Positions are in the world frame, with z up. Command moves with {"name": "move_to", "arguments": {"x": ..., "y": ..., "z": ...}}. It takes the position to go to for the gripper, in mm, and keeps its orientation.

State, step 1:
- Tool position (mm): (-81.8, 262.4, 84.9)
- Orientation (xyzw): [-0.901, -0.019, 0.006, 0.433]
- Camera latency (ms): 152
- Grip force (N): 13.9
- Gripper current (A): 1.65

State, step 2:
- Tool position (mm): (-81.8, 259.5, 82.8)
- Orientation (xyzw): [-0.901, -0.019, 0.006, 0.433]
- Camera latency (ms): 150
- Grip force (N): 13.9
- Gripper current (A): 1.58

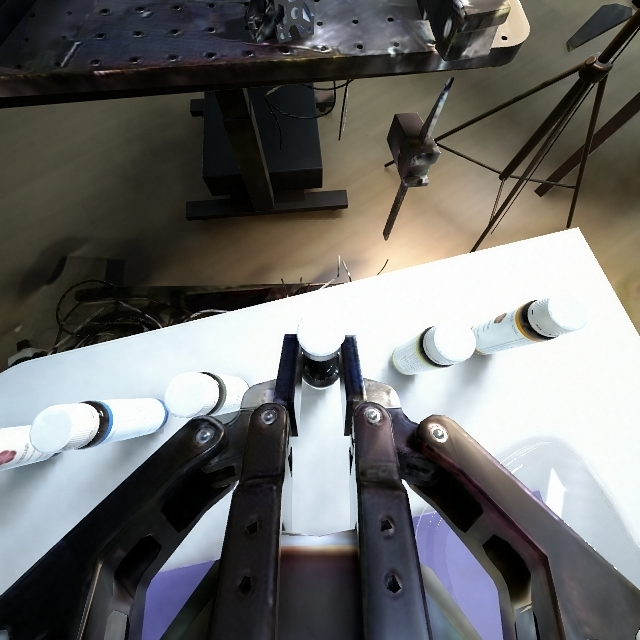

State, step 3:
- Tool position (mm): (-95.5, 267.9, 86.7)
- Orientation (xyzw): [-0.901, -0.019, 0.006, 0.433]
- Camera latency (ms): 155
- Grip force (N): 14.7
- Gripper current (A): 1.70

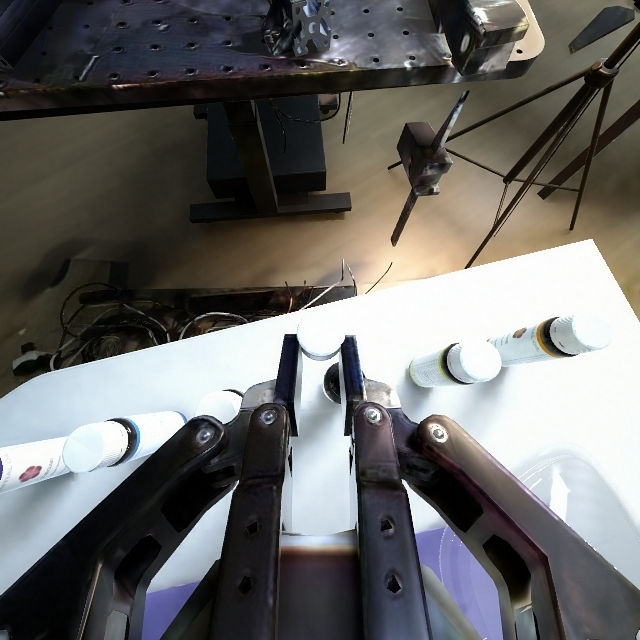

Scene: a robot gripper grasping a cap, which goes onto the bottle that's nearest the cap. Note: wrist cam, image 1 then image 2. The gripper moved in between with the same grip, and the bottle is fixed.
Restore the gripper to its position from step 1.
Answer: {"name": "move_to", "arguments": {"x": -81.8, "y": 262.4, "z": 84.9}}
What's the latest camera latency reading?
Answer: 155 ms
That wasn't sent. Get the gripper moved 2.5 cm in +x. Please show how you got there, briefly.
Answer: Now at (-95.5, 267.9, 86.7)
Move by (25.0, 0.0, 0.0)
x: -95.5 + 25.0 = -70.5
y: 267.9 + 0.0 = 267.9
z: 86.7 + 0.0 = 86.7
So: {"name": "move_to", "arguments": {"x": -70.5, "y": 267.9, "z": 86.7}}
